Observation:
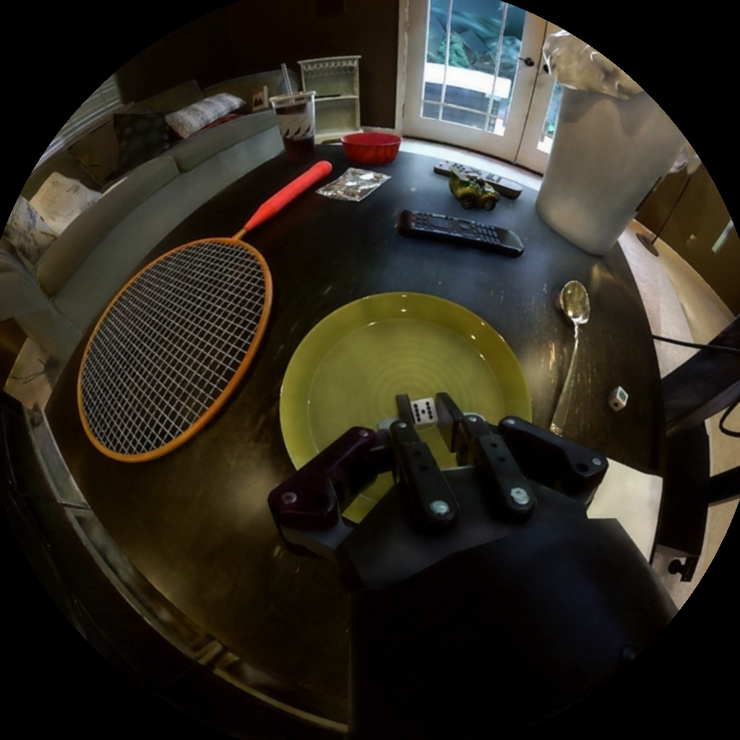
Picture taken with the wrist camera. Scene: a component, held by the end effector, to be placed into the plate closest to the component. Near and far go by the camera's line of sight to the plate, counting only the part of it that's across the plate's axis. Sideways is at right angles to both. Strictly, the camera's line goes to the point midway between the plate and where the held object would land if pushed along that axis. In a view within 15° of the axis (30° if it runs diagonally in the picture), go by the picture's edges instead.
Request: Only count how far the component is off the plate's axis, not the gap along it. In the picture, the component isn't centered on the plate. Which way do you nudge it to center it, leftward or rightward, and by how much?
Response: Leftward, 11.1 mm
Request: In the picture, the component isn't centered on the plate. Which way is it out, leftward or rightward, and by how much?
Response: Rightward, 11.1 mm
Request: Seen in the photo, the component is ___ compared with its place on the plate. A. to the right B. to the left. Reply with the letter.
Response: A
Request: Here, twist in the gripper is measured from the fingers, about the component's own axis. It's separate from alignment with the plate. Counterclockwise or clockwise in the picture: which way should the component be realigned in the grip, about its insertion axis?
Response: clockwise
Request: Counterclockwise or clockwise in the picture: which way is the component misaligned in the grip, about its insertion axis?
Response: counterclockwise
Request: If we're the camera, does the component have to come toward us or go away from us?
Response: away from us
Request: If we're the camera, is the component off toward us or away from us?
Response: toward us
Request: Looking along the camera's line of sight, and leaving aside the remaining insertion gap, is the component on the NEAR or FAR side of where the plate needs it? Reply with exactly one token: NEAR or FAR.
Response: NEAR
